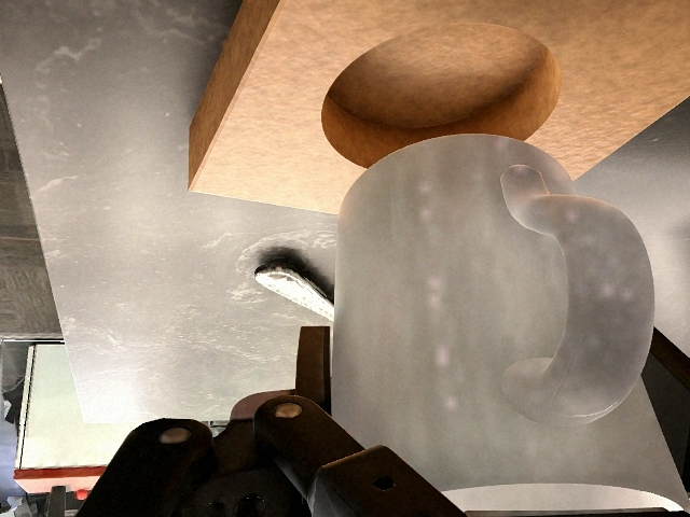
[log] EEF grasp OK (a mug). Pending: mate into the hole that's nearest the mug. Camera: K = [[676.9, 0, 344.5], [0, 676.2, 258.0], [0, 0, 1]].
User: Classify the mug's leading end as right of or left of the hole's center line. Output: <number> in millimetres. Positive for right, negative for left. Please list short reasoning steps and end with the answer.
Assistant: Leading end at (454, 214), hole at (439, 111)
Gap along the axis ≈ 35.6 mm
Pushed straight in, it lands at (436, 110)
Its miss has a component of 3.6 px left
Scale that way ≈ 3.41 px/mm
Offset = 3.6 / 3.41 = 1.1 mm
=> -1.1

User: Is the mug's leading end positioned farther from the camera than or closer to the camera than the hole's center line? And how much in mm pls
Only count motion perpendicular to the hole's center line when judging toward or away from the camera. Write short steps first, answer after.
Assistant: Leading end at (454, 214), hole at (439, 111)
Gap along the axis ≈ 35.6 mm
Pushed straight in, it lands at (436, 110)
Its miss has a component of 1.2 px closer to the camera
Scale that way ≈ 2.03 px/mm
Offset = 1.2 / 2.03 = 0.6 mm
=> Closer, 0.6 mm

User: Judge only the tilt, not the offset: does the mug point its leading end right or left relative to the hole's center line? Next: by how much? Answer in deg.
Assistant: Right, 1°

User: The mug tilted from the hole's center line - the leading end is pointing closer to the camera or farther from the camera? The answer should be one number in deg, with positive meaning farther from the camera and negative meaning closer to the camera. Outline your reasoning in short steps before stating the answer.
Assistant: If it were straight, the mug would be seen about 62° from end-on
It's seen about 51° from end-on
Its rear end leans 62 - 51 = 11° closer to the camera, so its leading end points farther from the camera
=> 11
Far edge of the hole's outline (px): (450, 172)
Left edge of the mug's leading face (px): (342, 233)
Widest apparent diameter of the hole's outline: 244 px
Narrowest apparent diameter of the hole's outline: 146 px
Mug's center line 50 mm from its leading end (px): (478, 381)
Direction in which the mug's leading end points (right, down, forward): [-0.02, -0.81, 0.59]
